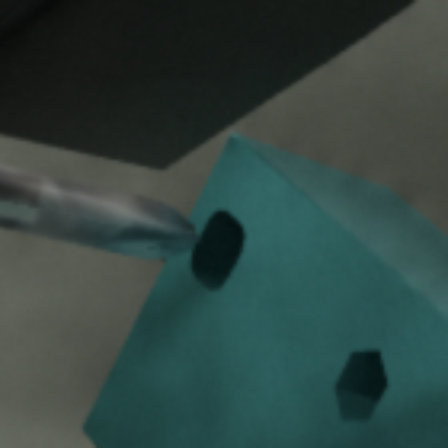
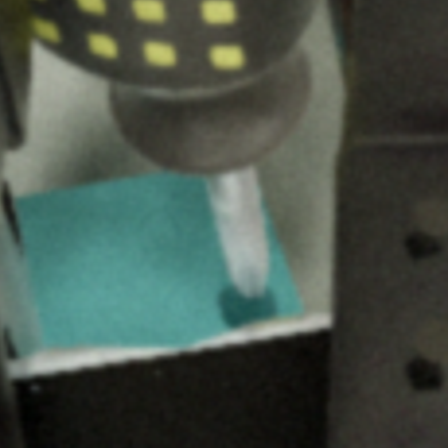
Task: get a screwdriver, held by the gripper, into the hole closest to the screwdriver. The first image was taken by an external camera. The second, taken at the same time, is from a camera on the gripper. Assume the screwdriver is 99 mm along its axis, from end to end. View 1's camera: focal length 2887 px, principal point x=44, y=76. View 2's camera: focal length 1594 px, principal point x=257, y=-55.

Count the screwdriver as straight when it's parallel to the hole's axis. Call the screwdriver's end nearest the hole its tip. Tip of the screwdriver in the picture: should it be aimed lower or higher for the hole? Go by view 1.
lower
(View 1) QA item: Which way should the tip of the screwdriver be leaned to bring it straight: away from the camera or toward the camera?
The tip should be leaned 11.1° toward the camera.
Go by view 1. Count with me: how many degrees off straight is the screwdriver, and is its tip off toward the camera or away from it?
11.1 degrees, away from the camera.
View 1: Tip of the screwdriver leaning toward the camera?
No
